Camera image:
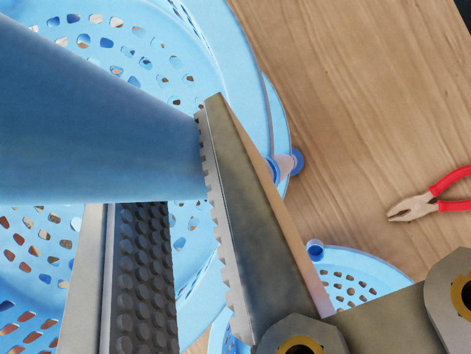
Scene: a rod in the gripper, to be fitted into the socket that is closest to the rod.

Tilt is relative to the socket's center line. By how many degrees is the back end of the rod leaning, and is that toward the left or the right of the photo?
4°, toward the left.
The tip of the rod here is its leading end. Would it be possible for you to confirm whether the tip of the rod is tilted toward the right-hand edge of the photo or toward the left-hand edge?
It is tilted toward the right-hand edge.
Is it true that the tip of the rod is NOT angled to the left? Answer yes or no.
yes
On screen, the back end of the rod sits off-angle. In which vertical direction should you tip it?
Down
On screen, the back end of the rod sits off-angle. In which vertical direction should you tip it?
Down
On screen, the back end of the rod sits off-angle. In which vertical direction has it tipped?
Up
